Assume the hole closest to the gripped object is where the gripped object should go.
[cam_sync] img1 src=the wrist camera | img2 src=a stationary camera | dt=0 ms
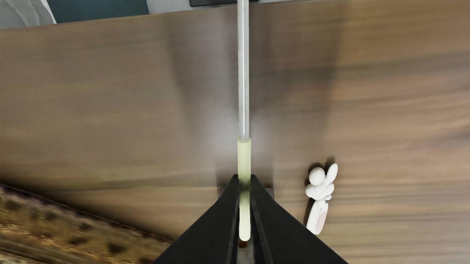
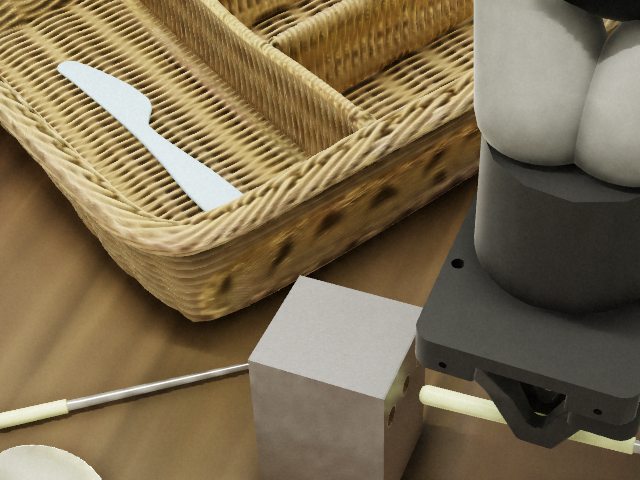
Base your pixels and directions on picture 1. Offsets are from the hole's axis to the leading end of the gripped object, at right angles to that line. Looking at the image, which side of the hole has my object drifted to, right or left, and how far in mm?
Right, 1.8 mm
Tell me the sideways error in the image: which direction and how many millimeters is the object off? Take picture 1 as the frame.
Right, 1.8 mm
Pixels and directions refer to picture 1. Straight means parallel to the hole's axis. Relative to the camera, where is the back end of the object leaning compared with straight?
Toward the camera
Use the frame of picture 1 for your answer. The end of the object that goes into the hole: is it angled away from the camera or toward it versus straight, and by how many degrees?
Away from the camera, 3.7°
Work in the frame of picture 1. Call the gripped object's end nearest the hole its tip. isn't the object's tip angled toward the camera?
no
